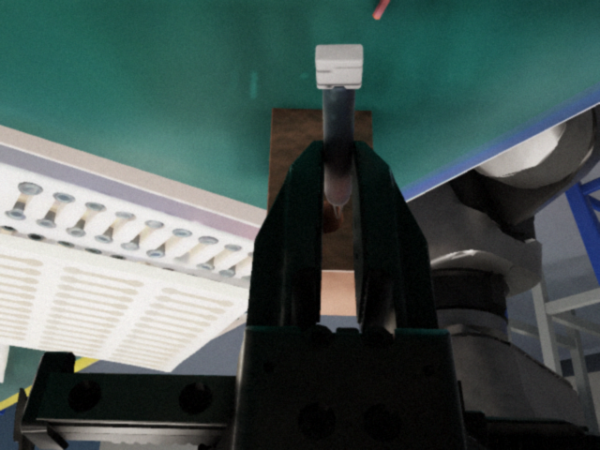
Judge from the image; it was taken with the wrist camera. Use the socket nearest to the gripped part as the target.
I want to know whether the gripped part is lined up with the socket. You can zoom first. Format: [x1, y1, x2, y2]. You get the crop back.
[280, 160, 410, 290]
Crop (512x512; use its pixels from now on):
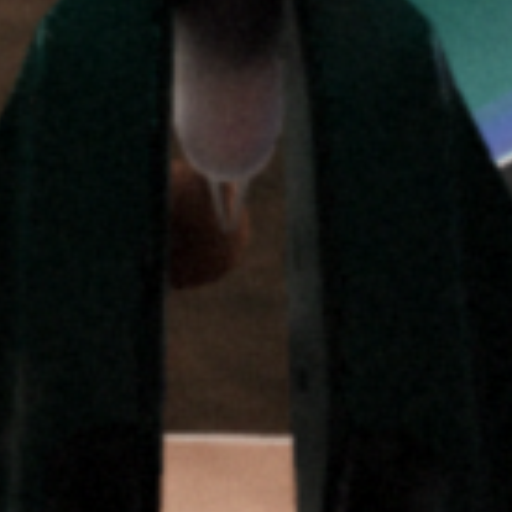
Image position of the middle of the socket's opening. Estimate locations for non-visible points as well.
(177, 224)
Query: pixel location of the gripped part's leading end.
(227, 227)
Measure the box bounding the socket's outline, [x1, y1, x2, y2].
[104, 160, 249, 289]
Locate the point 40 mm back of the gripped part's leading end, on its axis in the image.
(229, 59)
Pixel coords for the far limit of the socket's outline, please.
(186, 161)
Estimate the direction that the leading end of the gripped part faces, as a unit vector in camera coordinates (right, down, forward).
[0.06, 0.32, 0.95]
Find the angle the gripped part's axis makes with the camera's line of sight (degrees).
19°
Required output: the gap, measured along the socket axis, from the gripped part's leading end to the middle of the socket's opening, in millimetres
5.8 mm
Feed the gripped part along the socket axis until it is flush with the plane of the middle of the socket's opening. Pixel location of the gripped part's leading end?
(223, 254)
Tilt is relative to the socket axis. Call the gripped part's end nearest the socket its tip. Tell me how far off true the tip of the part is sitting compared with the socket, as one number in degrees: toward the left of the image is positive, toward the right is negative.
-3°
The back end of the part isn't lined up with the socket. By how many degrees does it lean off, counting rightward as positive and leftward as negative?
-3°
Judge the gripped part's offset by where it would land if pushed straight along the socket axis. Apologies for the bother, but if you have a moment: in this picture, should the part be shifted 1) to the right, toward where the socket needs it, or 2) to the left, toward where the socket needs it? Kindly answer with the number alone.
2
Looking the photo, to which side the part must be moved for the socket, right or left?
Left
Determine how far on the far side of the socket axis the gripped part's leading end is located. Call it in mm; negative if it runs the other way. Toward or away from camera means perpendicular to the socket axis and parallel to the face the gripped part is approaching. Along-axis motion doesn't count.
-2.6
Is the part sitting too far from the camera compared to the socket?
No
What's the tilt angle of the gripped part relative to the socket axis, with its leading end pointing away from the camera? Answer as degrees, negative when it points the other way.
+9
